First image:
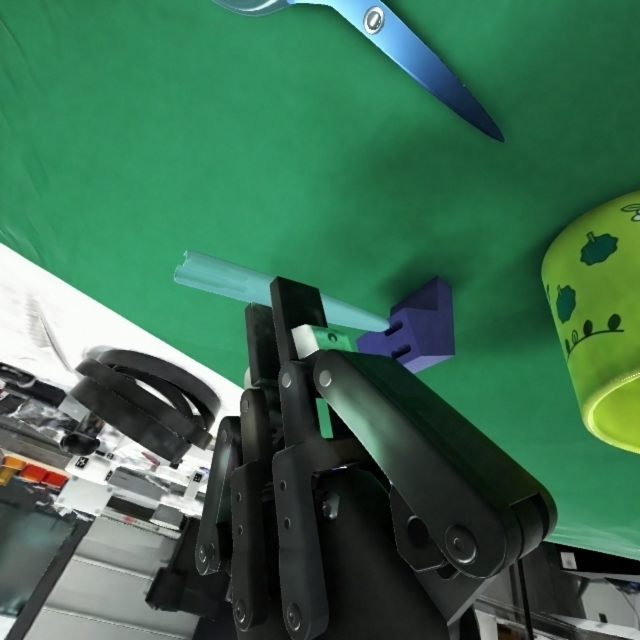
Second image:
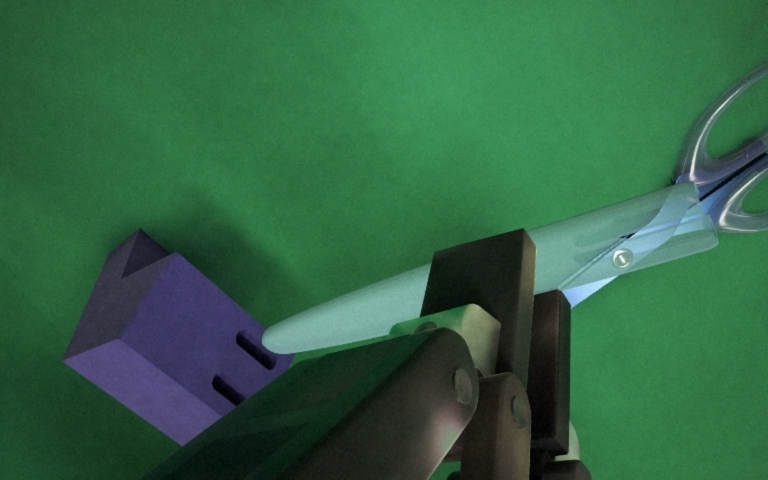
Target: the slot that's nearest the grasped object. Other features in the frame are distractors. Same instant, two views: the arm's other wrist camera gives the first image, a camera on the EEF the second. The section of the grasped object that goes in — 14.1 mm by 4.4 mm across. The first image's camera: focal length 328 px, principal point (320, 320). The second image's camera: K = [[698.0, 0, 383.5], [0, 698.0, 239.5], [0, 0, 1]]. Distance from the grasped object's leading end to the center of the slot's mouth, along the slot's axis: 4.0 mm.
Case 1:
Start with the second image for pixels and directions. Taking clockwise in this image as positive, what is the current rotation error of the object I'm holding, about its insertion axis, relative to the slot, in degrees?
-3°
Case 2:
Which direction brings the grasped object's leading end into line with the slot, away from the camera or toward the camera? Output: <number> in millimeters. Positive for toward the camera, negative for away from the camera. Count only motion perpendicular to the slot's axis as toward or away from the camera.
0
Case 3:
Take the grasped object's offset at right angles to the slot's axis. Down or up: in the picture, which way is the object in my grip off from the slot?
up
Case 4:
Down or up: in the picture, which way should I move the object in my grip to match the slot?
down
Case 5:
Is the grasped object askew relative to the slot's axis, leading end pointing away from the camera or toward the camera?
Toward
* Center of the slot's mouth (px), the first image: (393, 328)
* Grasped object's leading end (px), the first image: (387, 327)
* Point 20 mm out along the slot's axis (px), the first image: (367, 327)
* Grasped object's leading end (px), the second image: (265, 344)
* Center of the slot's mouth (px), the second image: (256, 349)
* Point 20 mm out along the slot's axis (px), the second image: (304, 335)
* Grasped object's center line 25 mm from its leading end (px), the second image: (338, 322)
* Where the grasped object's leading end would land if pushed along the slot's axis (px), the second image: (256, 346)
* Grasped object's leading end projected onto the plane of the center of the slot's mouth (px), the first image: (392, 327)
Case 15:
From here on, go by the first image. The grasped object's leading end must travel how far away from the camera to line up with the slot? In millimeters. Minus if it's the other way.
-1
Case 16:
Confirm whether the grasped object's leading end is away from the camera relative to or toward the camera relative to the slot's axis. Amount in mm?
Away, 1 mm
